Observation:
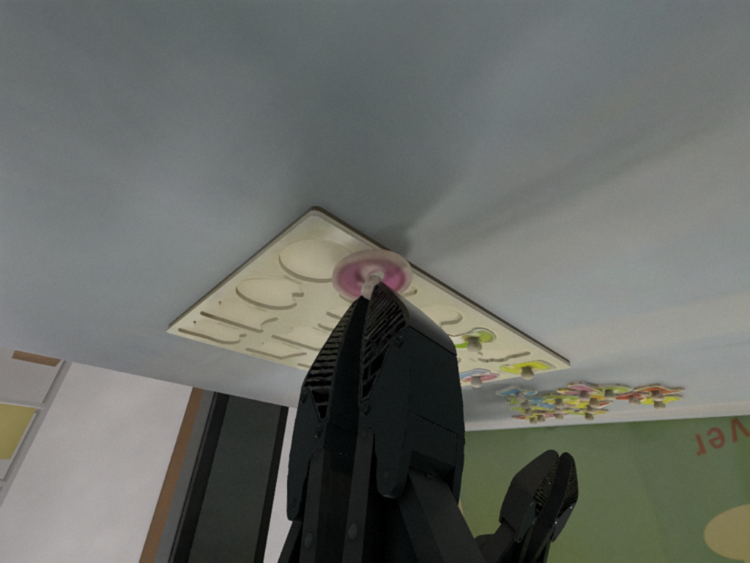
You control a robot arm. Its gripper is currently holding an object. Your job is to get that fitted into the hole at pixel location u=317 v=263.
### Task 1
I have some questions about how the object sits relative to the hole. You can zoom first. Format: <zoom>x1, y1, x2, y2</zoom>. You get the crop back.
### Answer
<zoom>260, 120, 610, 470</zoom>
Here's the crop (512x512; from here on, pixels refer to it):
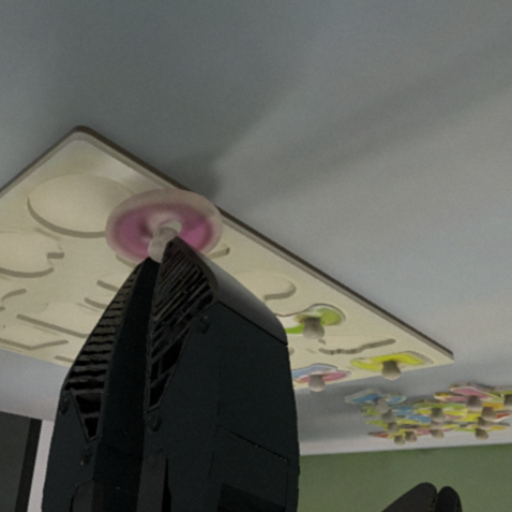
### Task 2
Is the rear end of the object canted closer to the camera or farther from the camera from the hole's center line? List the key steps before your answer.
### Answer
If it were straight, the object would be seen about 59° from end-on
It's seen about 52° from end-on
Its rear end leans 59 - 52 = 7° closer to the camera, so its leading end points farther from the camera
Answer: closer
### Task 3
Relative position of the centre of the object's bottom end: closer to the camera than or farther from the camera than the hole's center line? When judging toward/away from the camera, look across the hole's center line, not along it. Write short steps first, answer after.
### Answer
Leading end at (162, 227), hole at (84, 209)
Gap along the axis ≈ 7.8 mm
Pushed straight in, it lands at (163, 209)
Its miss has a component of 9.0 px closer to the camera
Scale that way ≈ 1.46 px/mm
Offset = 9.0 / 1.46 = 6.2 mm
Answer: closer
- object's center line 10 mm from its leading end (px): (160, 250)
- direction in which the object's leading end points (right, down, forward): [0.06, -0.80, 0.60]
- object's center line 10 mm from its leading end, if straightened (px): (160, 251)
